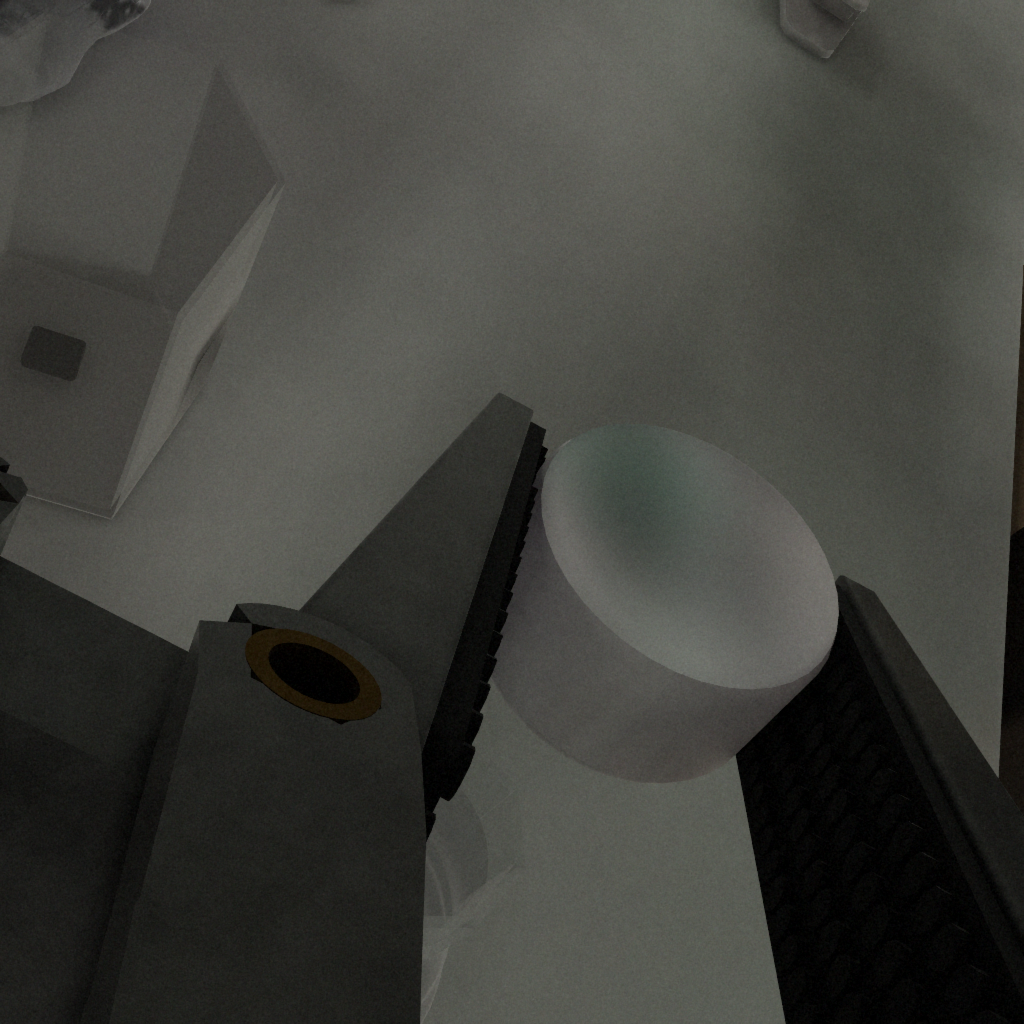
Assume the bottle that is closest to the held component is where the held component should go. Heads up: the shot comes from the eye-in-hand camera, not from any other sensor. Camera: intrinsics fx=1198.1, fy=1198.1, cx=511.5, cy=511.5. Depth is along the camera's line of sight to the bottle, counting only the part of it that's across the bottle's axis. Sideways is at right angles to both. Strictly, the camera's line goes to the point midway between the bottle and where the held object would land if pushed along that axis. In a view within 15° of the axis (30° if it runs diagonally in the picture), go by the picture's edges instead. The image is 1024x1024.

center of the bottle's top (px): [427, 821]
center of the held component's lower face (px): [611, 650]
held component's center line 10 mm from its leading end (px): [654, 596]
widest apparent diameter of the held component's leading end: 309 px
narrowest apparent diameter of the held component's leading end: 219 px
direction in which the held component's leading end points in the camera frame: [-0.38, 0.63, 0.68]
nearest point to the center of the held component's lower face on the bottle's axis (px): [565, 701]
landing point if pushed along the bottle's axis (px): [471, 775]
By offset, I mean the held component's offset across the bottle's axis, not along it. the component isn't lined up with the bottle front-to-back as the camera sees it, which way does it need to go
forward, toward the camera
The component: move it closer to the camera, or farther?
Closer
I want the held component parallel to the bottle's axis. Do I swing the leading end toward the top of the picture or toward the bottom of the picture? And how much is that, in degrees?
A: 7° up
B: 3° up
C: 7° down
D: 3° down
A
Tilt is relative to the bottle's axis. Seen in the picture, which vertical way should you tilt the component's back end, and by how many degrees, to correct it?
Down, 7°
